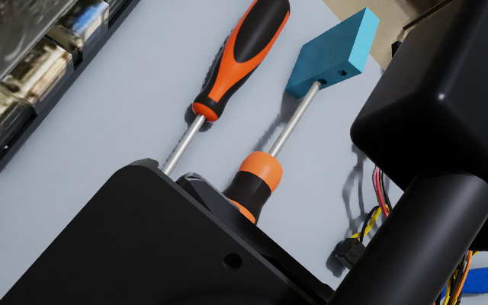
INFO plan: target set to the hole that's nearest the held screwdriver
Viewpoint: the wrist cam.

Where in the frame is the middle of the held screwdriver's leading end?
[317, 84]
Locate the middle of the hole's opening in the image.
[322, 81]
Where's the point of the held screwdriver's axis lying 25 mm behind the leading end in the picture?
[302, 107]
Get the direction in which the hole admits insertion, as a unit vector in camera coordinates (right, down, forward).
[0.37, -0.87, 0.34]
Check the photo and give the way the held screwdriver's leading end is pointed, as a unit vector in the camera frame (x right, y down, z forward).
[0.49, -0.70, 0.52]
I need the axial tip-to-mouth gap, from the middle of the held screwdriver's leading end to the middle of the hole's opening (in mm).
5.3 mm
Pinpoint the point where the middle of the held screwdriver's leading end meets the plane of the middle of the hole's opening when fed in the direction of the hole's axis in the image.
[319, 78]
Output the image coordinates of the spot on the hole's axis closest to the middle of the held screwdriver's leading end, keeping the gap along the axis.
[320, 87]
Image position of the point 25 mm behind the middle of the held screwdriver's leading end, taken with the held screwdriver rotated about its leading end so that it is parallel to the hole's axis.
[306, 114]
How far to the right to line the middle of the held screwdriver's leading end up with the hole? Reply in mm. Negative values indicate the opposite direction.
+2.5
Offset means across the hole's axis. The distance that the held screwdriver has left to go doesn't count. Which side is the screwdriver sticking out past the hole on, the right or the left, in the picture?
left
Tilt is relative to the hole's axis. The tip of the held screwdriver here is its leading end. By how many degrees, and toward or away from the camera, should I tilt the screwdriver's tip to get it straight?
14 degrees, toward the camera.
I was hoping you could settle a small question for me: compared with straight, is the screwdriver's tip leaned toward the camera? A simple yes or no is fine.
No
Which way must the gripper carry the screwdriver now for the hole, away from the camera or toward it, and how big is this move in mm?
Away from the camera, 2.9 mm.
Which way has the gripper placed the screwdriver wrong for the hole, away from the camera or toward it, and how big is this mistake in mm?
Toward the camera, 2.9 mm.
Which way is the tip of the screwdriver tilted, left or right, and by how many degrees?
Right, 9 degrees
